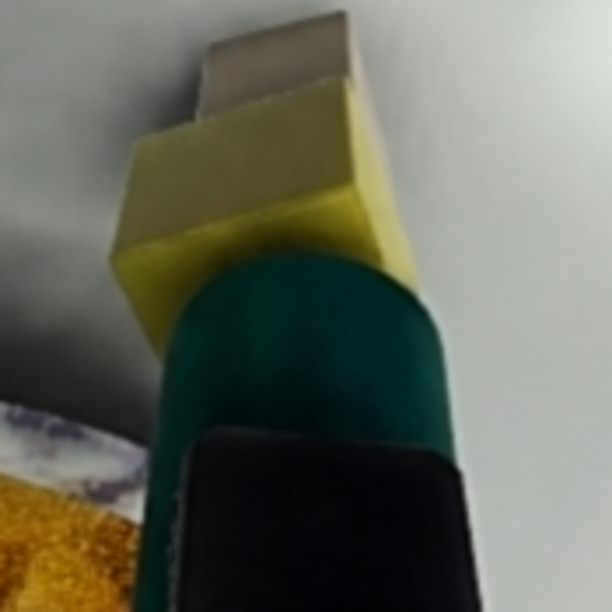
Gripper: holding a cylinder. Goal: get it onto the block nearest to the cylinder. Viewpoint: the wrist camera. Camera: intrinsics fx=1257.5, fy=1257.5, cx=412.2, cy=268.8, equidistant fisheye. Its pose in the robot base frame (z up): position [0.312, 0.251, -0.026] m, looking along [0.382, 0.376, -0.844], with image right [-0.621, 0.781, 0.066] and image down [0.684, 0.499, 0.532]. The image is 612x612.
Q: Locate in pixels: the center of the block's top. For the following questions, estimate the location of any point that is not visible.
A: [274, 330]
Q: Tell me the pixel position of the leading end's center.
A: [305, 363]
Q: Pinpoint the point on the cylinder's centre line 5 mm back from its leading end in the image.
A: [305, 394]
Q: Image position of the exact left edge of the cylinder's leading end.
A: [163, 361]
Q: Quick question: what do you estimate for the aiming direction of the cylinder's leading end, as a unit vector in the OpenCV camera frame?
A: [-0.08, -0.59, 0.81]
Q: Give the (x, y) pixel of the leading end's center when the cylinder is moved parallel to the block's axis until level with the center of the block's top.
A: [305, 327]
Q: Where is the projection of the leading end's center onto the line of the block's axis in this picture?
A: [272, 366]
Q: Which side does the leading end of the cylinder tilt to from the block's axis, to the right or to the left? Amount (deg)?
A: 1 deg left
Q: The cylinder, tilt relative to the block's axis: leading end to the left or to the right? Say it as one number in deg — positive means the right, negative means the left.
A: -1
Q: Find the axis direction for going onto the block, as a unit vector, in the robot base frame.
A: [0.00, 0.00, -1.00]
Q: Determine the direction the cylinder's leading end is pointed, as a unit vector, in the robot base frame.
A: [-0.05, -0.05, -1.00]
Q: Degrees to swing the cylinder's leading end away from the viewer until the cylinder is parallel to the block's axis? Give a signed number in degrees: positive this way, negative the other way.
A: +4
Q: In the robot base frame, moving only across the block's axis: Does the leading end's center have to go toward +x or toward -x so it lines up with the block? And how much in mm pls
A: 2 mm +x
